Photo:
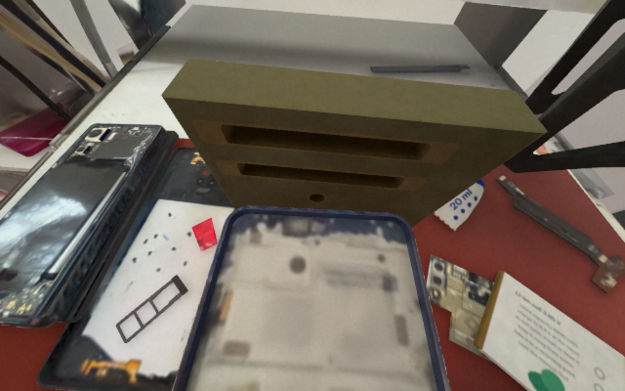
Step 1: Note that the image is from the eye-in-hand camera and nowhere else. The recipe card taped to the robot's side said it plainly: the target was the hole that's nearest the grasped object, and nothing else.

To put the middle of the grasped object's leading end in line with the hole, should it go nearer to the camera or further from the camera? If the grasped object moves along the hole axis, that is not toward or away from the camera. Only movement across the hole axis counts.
nearer
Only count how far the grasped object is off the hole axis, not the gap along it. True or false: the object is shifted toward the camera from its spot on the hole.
False
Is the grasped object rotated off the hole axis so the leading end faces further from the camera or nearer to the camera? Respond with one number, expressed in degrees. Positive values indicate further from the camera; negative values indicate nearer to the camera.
+1
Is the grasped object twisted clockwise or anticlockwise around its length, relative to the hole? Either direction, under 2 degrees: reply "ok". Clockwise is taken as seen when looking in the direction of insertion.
anticlockwise
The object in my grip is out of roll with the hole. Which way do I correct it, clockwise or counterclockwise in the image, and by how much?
Clockwise, by 3°.
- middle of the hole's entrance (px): [320, 176]
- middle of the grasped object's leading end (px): [319, 212]
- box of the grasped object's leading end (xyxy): [238, 203, 401, 220]
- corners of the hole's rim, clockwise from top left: [235, 162], [406, 177], [397, 188], [241, 174]
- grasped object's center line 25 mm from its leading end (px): [316, 272]
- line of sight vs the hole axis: 54 degrees
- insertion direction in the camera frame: [0.07, -0.86, 0.50]
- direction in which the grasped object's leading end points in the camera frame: [0.05, -0.85, 0.53]
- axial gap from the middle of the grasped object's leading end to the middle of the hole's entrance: 17.7 mm
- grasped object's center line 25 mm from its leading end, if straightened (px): [315, 272]
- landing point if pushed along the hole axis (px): [320, 179]
